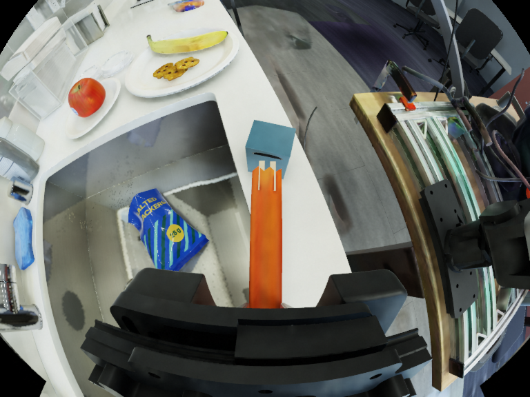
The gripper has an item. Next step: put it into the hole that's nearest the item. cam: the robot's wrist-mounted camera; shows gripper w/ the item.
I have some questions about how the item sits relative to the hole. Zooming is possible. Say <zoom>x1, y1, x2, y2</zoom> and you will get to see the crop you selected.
<zoom>190, 120, 340, 270</zoom>
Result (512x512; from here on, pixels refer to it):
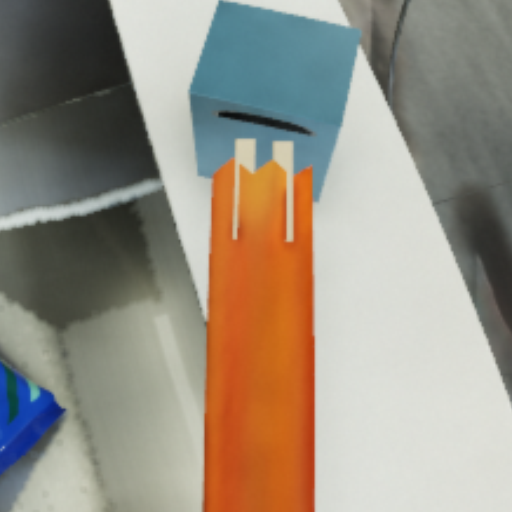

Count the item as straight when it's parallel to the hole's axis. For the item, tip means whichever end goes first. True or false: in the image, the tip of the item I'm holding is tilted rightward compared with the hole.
False

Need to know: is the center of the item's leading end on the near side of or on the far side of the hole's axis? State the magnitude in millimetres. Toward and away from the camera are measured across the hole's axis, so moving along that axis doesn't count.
Near side, 9 mm

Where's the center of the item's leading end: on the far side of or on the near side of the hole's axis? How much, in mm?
Near side, 9 mm

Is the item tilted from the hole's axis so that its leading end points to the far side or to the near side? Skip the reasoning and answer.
Far side

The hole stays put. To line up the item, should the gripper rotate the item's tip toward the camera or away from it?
Rotate the tip 2° toward the camera.

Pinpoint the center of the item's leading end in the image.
(264, 142)

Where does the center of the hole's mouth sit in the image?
(264, 121)

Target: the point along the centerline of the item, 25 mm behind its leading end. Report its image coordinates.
(263, 231)

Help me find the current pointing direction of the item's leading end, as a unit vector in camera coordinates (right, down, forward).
[0.02, -0.95, 0.30]

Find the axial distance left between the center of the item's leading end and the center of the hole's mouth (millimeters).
11 mm

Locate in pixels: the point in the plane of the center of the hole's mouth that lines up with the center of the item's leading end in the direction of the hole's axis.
(273, 107)
